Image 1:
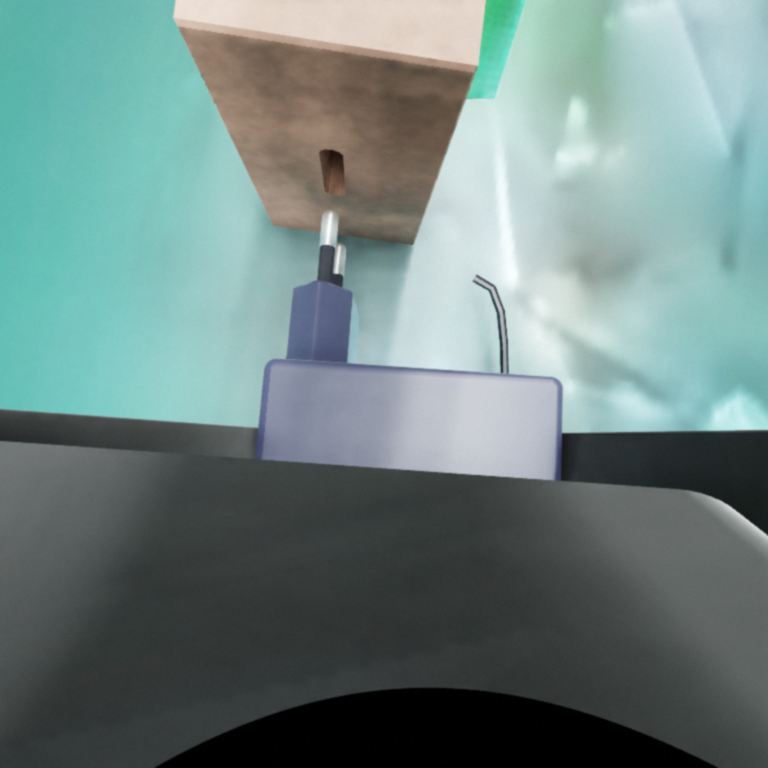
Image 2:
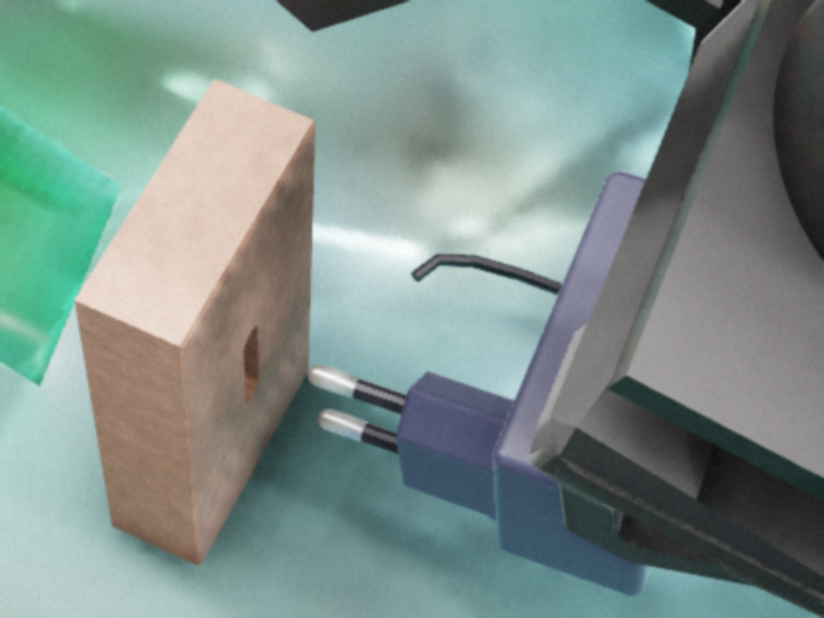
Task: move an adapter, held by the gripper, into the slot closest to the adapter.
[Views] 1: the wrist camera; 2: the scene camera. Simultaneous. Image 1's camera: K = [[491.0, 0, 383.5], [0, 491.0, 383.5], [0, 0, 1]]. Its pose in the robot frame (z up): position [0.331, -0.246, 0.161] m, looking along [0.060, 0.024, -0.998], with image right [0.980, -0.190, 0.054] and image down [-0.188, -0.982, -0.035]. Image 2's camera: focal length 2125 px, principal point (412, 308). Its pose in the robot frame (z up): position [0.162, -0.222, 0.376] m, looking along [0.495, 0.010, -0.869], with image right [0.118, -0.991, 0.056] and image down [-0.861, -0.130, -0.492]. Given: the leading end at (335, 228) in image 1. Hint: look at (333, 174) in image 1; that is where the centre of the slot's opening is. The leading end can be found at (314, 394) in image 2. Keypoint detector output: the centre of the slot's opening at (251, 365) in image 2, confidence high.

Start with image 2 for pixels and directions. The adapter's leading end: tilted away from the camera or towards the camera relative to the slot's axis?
Away

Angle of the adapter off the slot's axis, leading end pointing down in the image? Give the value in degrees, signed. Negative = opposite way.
4

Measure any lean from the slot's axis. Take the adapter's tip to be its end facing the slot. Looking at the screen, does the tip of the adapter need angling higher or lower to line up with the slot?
Higher

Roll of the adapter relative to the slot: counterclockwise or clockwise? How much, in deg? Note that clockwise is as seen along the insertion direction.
Counterclockwise, 5°

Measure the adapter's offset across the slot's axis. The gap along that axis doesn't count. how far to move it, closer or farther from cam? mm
closer, 4.6 mm

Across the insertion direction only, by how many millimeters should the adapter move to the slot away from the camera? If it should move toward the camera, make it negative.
-4.6 mm
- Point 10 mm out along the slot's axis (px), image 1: (328, 215)
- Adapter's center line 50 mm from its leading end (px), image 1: (318, 428)
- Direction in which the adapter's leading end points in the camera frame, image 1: [0.07, -0.99, 0.12]
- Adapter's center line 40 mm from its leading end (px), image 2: (525, 467)
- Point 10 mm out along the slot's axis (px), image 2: (302, 388)
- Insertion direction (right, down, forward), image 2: [-0.91, -0.39, 0.16]
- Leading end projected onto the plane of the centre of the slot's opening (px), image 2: (256, 369)
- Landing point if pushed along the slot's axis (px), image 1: (341, 183)
